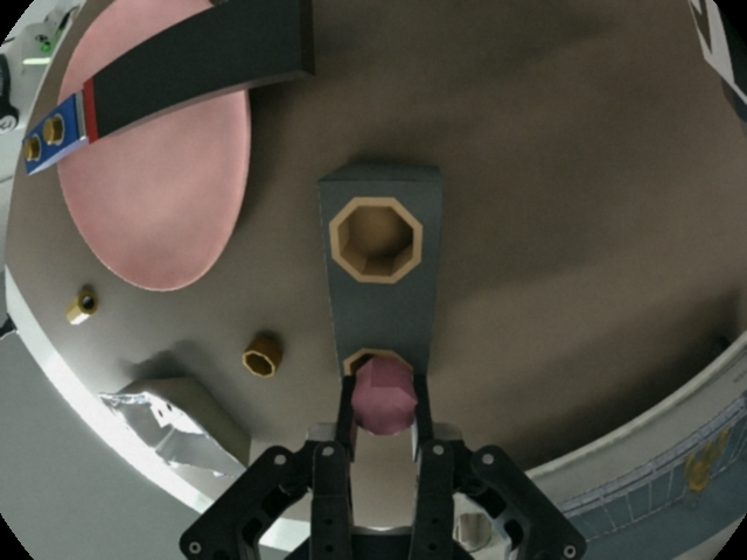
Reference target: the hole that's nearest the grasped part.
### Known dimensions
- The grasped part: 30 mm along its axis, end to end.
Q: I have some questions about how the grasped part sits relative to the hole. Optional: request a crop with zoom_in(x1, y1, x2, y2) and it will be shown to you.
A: zoom_in(330, 300, 490, 460)
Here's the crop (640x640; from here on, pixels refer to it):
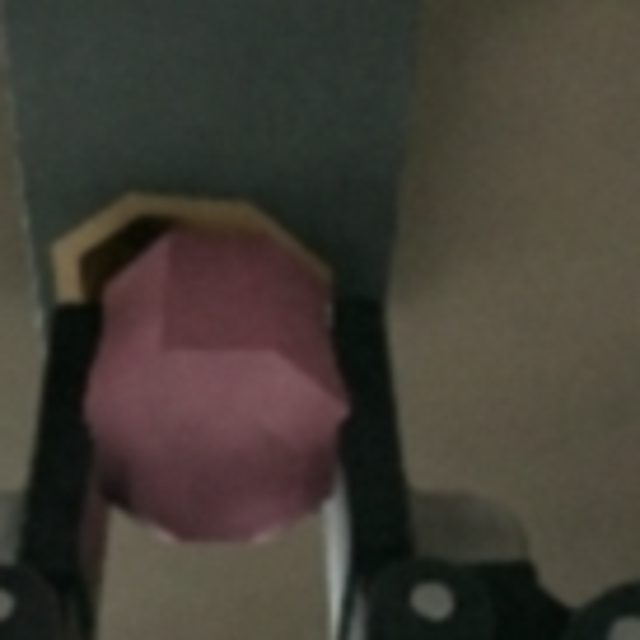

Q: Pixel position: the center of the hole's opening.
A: [191, 299]

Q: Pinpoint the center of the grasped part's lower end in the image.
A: [217, 325]

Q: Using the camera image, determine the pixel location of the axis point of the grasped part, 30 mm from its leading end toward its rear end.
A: [216, 482]

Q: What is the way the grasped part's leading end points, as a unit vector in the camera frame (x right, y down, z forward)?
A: [0.04, -0.26, 0.96]

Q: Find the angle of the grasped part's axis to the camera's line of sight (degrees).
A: 34°

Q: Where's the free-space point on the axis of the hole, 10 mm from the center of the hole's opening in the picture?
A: [180, 356]

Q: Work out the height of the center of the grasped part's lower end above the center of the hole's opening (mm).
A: 5.9 mm

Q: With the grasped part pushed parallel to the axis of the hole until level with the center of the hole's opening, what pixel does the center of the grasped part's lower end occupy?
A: [223, 291]

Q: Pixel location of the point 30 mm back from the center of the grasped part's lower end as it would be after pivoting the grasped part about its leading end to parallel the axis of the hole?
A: [183, 523]

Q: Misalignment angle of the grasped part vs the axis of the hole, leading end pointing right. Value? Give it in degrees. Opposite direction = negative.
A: -5

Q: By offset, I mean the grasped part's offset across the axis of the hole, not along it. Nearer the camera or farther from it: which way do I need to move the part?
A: Farther from it.

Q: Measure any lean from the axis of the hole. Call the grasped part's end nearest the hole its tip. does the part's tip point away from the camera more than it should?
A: yes

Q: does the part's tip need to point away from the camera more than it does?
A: no

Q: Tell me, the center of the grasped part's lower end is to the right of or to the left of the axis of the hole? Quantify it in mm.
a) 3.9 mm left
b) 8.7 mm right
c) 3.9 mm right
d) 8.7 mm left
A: c

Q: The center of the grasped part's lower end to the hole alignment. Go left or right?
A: Left

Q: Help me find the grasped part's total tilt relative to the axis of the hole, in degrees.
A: 15°
